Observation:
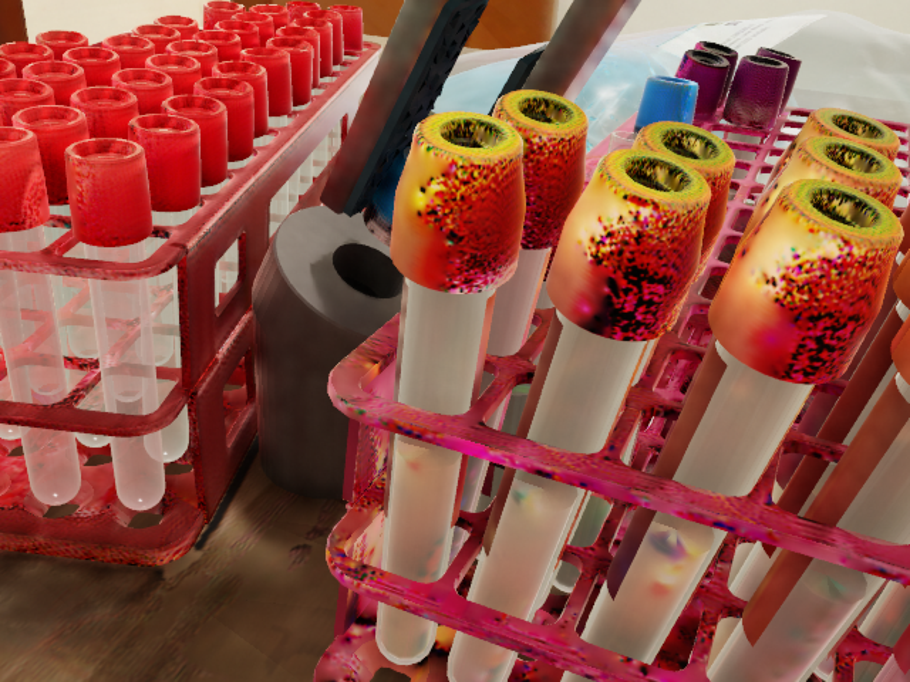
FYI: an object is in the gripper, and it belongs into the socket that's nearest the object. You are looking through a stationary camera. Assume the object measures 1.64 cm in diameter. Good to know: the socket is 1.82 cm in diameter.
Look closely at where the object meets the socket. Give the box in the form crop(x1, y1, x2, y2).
crop(320, 140, 470, 290)
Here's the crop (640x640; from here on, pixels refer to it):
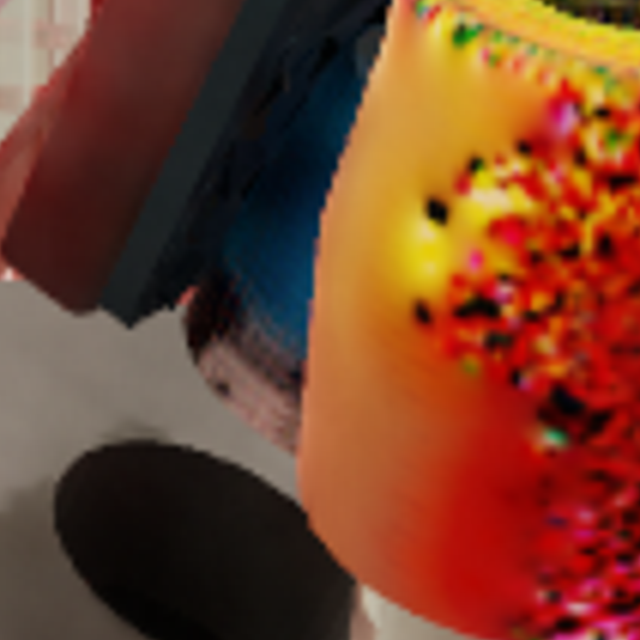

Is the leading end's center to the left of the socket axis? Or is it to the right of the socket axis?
right

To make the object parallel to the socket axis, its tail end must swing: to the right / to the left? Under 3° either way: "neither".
neither

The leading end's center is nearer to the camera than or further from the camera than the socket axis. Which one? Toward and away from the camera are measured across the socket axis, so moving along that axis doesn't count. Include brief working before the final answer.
Leading end at (320, 383), socket at (208, 556)
Gap along the axis ≈ 12.1 mm
Pushed straight in, it lands at (231, 546)
Its miss has a component of 19.3 px further from the camera
Scale that way ≈ 10.59 px/mm
Offset = 19.3 / 10.59 = 1.8 mm
Answer: further

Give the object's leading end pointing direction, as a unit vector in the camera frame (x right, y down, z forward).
[-0.47, 0.69, 0.55]
